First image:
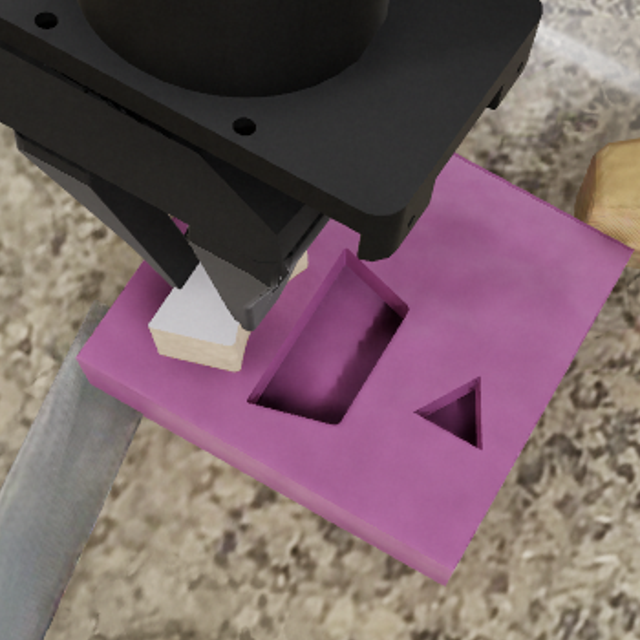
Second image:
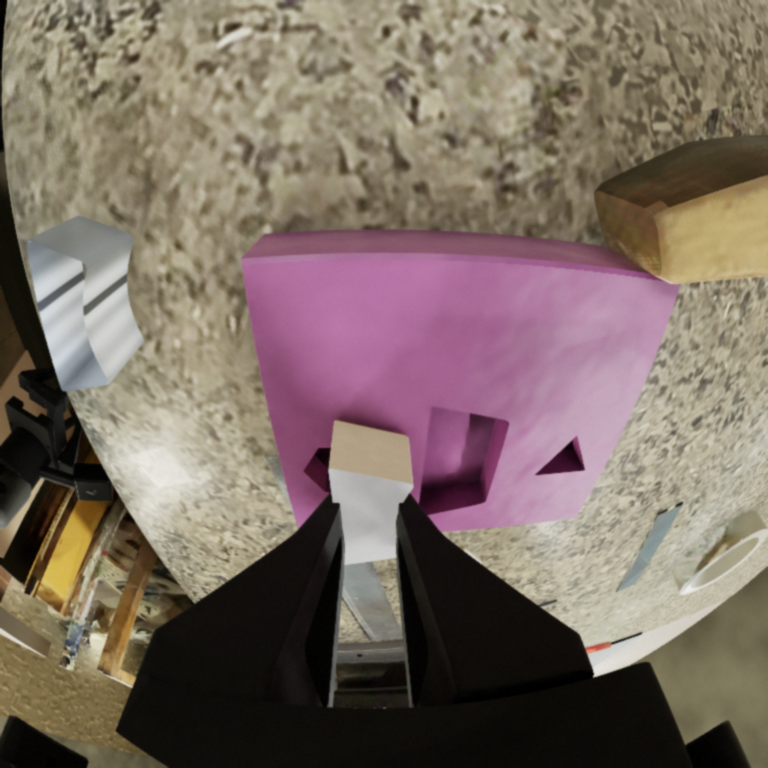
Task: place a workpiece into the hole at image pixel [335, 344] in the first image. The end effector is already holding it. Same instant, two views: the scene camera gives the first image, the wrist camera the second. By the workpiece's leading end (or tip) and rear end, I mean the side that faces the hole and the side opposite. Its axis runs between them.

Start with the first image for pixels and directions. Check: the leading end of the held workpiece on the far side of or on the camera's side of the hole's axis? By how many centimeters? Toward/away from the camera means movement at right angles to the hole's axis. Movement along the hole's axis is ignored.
Far side, 1.43 cm
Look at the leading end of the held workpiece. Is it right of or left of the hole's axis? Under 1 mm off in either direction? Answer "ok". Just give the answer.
Left
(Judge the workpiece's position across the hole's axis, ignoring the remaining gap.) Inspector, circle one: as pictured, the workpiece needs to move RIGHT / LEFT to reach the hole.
Right
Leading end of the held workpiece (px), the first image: (241, 299)
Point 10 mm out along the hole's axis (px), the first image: (335, 329)
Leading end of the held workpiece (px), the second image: (372, 478)
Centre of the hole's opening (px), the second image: (460, 468)
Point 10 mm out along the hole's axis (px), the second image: (466, 492)
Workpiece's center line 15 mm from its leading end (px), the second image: (372, 517)
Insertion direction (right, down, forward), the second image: [-0.03, -0.59, 0.81]
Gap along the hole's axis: 0.10 cm
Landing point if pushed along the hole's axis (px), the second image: (372, 475)
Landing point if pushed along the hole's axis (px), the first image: (241, 301)
